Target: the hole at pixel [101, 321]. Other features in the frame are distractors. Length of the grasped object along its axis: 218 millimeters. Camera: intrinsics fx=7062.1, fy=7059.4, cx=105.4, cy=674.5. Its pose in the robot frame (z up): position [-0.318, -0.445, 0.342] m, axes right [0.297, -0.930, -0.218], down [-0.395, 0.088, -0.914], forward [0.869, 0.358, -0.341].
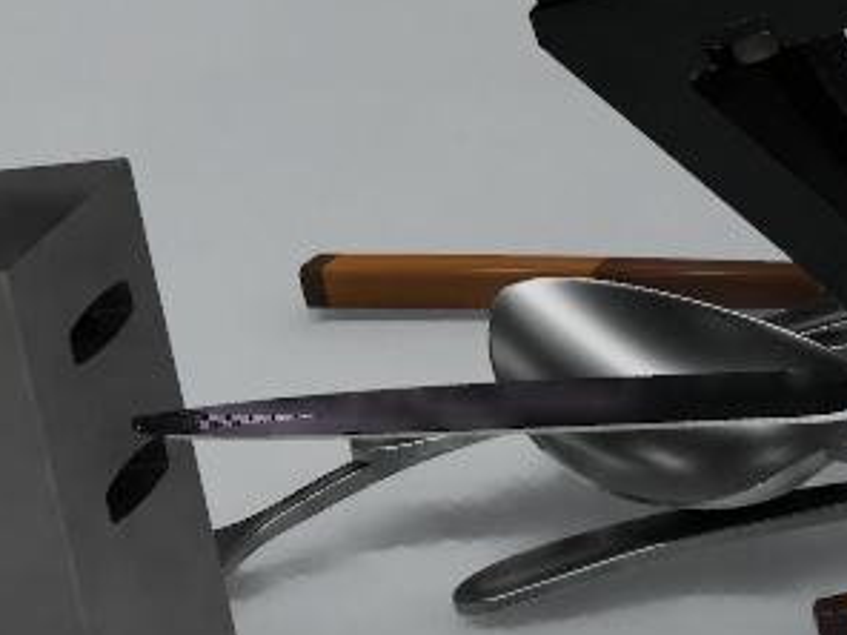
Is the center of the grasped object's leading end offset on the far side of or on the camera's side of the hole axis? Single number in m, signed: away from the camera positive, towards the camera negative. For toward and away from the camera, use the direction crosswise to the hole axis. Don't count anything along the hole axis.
-0.0061
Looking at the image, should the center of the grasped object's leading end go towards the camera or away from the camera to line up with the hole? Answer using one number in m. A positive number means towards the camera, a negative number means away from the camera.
-0.0061
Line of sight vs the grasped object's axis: 67.9°
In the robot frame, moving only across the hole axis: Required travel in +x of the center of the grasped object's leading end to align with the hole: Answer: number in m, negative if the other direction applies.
0.0102
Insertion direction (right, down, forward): [-0.91, 0.06, 0.42]
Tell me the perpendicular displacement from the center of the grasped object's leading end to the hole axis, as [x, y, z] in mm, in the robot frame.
[10.2, -0.8, 10.7]
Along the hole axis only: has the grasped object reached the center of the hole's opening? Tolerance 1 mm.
No
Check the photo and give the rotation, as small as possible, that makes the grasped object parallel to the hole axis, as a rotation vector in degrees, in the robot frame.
[-3, 0, -1]
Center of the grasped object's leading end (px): x=130, y=423
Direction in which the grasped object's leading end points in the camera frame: [-0.92, 0.02, 0.38]
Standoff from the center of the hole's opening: 0.0056 m
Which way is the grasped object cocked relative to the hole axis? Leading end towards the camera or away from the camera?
Towards
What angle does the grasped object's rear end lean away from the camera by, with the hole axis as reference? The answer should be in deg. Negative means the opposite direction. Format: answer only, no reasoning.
2.4
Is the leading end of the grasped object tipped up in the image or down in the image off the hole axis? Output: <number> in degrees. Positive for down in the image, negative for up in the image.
-2.3
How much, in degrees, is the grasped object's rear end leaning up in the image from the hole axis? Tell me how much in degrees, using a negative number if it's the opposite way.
-2.3
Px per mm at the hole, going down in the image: 7.6
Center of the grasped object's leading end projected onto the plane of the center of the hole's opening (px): x=91, y=426
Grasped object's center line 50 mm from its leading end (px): x=492, y=409
